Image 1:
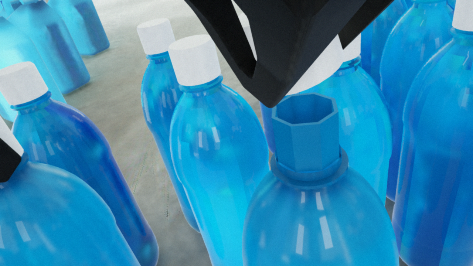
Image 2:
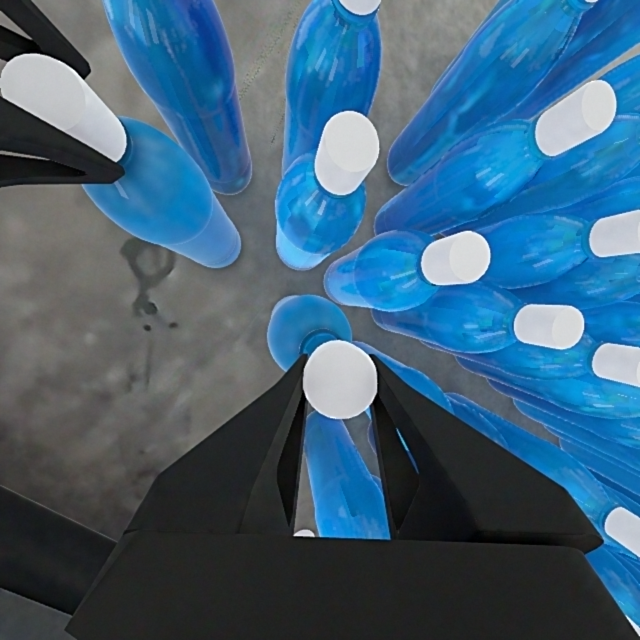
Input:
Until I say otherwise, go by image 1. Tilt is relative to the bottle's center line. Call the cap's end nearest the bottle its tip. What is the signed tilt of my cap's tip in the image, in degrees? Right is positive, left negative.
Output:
15°
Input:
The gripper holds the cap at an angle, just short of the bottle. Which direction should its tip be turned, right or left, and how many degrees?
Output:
Left, 15 degrees
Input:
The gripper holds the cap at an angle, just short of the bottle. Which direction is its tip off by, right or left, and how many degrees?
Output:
Right, 15 degrees
